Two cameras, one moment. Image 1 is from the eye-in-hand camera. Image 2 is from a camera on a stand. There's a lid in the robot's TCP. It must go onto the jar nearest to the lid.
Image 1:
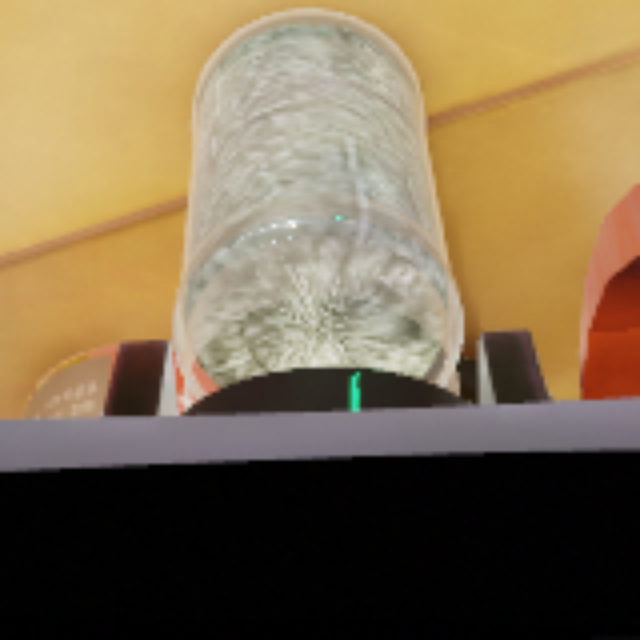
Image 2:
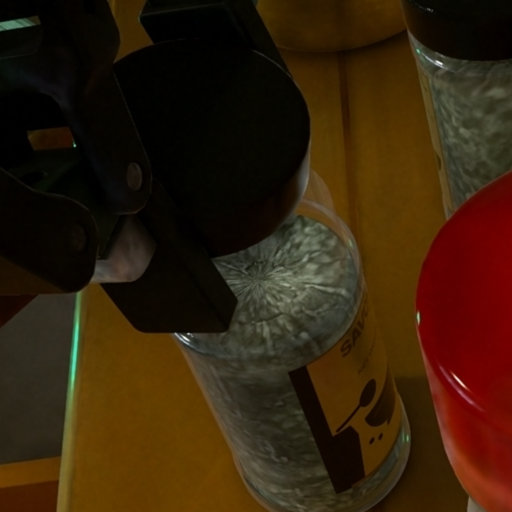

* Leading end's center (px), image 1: (327, 463)
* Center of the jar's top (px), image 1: (318, 344)
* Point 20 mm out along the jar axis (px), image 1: (322, 433)
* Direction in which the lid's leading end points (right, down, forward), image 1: [-0.01, -0.75, 0.66]
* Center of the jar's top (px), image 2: (254, 269)
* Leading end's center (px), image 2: (194, 166)
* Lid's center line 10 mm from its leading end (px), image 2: (192, 132)
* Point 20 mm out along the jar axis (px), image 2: (230, 207)
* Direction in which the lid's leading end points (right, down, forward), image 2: [0.02, 0.56, 0.83]
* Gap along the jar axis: 31 mm
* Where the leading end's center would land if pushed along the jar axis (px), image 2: (234, 265)
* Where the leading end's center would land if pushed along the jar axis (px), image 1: (320, 319)
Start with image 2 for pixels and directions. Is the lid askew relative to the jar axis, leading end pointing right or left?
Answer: Left
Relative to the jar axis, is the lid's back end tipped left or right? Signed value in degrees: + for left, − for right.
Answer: -12
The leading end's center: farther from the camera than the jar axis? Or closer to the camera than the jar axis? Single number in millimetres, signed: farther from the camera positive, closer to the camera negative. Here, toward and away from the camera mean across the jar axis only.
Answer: 3
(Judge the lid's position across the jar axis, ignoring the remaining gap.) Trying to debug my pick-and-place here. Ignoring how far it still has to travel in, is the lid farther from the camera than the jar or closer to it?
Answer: Farther
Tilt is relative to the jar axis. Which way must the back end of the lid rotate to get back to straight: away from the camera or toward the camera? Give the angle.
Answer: Away from the camera, 9°
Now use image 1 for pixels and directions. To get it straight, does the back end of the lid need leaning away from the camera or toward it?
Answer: Toward the camera
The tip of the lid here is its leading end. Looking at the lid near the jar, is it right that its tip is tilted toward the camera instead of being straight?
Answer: Yes
